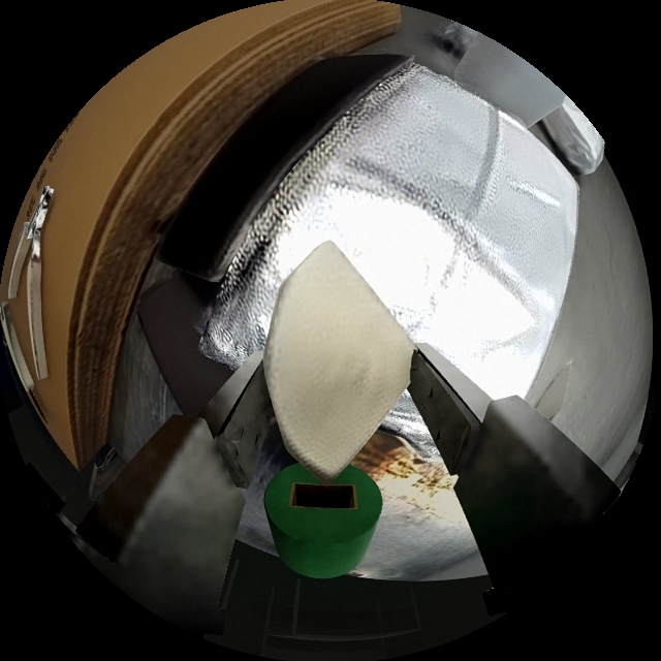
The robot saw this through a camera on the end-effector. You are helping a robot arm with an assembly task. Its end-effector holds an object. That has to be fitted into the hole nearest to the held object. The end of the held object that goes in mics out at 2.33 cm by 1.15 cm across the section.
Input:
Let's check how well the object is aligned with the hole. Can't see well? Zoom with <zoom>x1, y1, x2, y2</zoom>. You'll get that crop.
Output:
<zoom>70, 170, 470, 570</zoom>
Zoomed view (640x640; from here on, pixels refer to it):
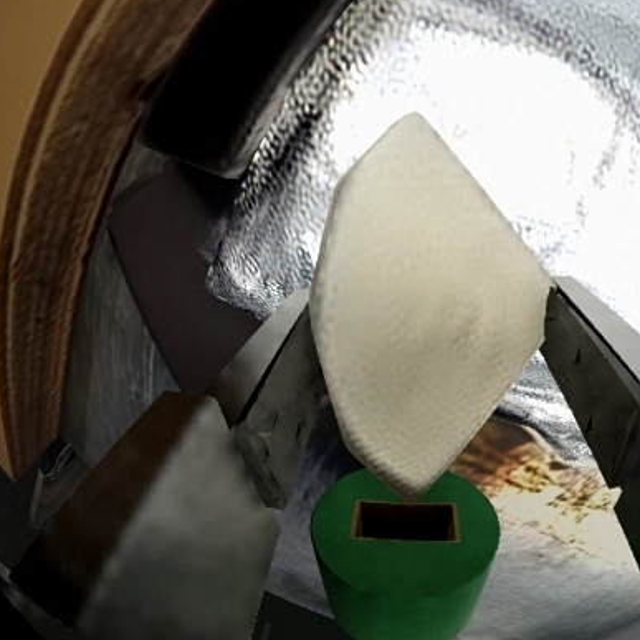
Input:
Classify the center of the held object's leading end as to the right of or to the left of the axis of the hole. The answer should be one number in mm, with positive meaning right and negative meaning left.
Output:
-1
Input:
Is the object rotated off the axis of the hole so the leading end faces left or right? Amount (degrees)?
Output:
0°
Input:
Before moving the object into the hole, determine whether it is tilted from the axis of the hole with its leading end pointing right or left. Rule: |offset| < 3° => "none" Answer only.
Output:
none
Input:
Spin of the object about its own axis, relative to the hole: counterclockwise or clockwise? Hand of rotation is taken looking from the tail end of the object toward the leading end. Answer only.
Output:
Counterclockwise
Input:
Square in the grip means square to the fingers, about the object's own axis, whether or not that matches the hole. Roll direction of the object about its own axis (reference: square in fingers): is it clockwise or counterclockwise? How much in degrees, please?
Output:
Counterclockwise, 18°
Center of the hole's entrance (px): (405, 521)
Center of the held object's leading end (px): (404, 488)
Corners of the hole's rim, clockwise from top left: (360, 501), (452, 504), (455, 540), (354, 536)
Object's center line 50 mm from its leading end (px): (411, 278)
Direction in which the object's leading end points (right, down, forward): [-0.04, 0.98, 0.18]
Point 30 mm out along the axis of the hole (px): (409, 434)
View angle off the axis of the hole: 38°
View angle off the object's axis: 43°
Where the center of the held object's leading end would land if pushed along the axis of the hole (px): (403, 522)
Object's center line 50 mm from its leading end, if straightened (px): (412, 278)
